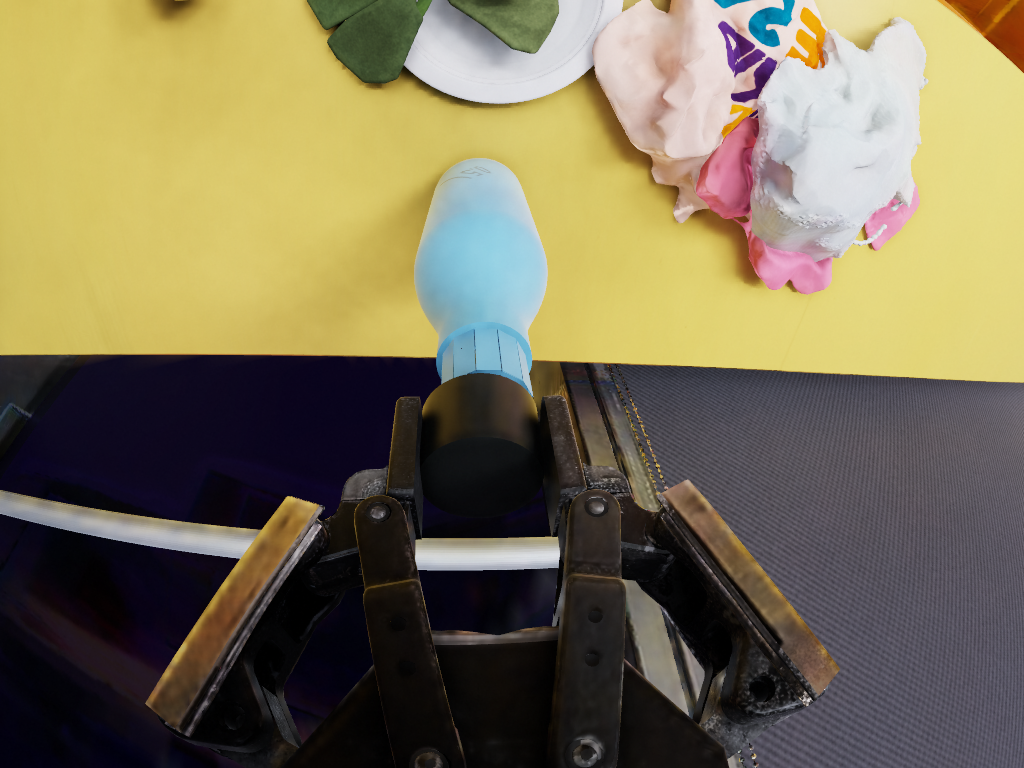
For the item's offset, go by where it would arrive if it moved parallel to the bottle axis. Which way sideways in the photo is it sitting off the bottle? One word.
left

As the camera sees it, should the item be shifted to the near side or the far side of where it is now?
the far side

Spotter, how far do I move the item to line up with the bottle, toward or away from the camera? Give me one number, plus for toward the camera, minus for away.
-1.9 mm
